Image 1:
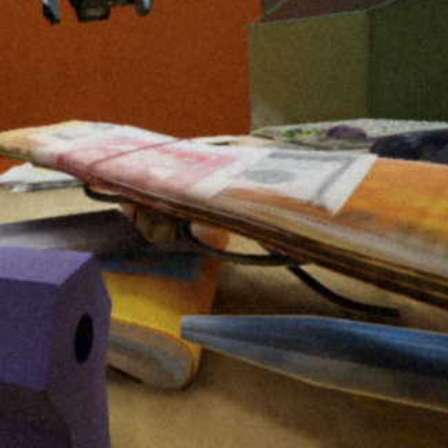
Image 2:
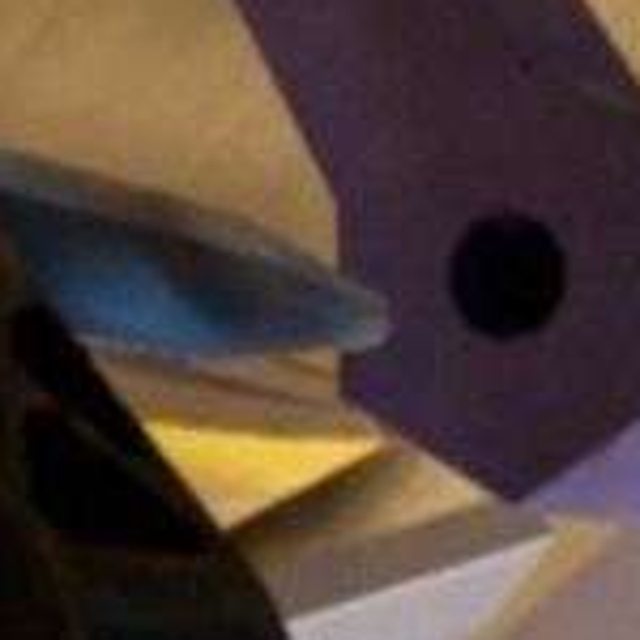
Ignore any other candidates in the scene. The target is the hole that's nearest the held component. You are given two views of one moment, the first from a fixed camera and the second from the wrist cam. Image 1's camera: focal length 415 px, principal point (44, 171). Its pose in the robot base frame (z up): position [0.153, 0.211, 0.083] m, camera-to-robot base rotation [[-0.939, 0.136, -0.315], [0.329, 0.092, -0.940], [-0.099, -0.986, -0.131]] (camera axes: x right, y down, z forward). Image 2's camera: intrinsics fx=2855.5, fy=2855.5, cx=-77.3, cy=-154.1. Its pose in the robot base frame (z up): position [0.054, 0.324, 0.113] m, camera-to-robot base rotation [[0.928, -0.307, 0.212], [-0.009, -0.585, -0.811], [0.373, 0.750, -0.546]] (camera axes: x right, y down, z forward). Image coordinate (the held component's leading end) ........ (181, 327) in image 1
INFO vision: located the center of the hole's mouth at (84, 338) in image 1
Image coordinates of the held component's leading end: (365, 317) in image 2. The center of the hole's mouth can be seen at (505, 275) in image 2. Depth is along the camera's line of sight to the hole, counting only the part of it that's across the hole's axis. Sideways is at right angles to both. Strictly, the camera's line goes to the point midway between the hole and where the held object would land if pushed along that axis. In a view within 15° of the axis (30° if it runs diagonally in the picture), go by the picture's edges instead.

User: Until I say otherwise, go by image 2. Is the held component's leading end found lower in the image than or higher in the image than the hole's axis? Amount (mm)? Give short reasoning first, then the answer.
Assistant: Leading end at (365, 317), hole at (505, 275)
Gap along the axis ≈ 17.4 mm
Pushed straight in, it lands at (493, 342)
Its miss has a component of 68.7 px toward the bottom of the picture
Scale that way ≈ 14.3 px/mm
Offset = 68.7 / 14.3 = 4.8 mm
Answer: lower, 4.8 mm
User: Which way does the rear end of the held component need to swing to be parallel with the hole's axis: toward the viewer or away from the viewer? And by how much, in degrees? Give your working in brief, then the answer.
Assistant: Leading end at (365, 317)
30 mm back along its center line: (89, 262)
If it were straight, that would be at (97, 264)
The difference has a component of 8.4 px away from the viewer
At about 13.85 px/mm, that's 8.4 / 13.85 = 0.6 mm
Its rear end leans asin(0.6 / 30) = 1° that way, so its leading end points toward the viewer
Answer: toward, 1°
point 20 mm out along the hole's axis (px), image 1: (195, 358)
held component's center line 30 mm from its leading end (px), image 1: (401, 361)
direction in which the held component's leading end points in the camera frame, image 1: [-0.88, 0.01, 0.47]
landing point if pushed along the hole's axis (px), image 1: (89, 313)
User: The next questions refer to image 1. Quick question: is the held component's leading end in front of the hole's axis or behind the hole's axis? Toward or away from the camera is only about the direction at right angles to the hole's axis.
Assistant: behind
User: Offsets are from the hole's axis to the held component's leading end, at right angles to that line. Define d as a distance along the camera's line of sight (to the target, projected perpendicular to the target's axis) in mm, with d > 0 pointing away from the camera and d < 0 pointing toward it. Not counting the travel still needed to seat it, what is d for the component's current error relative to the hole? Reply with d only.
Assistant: 1.1
